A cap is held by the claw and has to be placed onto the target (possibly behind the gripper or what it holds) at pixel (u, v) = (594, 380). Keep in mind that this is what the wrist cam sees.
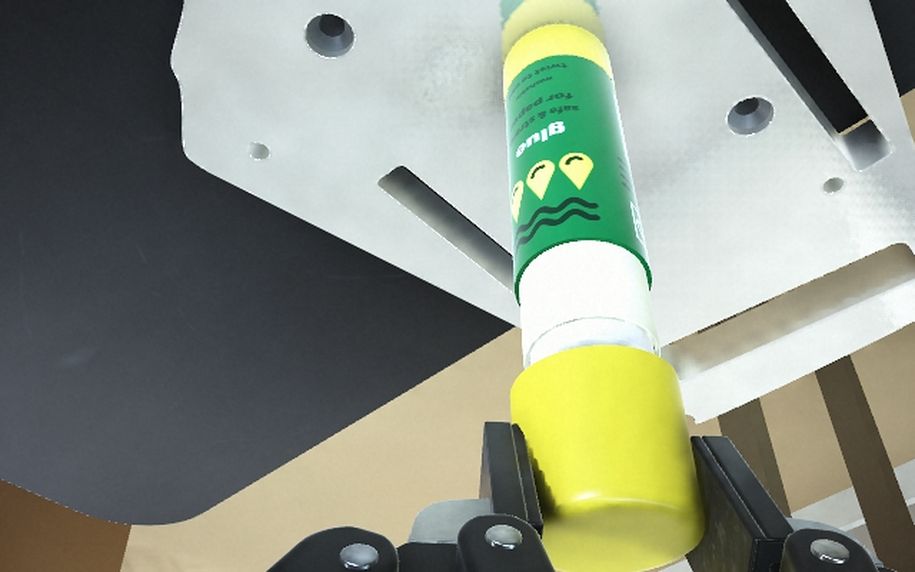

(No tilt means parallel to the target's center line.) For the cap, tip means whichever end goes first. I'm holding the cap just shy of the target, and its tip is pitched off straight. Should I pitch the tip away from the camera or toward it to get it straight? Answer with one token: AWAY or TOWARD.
AWAY
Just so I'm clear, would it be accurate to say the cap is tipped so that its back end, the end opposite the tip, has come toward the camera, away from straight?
No
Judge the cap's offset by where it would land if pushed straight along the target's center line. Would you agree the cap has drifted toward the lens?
Yes
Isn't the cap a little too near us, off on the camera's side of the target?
Yes
